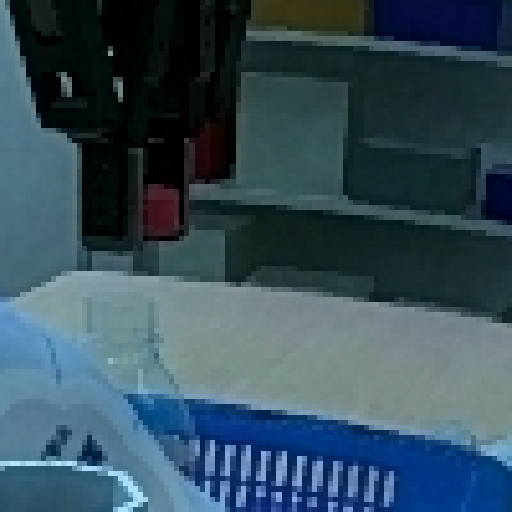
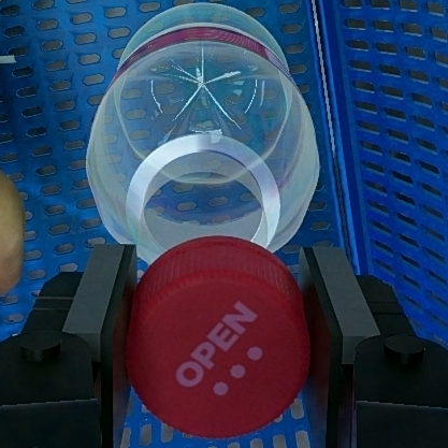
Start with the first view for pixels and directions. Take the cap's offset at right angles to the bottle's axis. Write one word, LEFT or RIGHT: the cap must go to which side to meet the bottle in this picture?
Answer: LEFT
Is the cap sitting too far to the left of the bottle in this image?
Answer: No
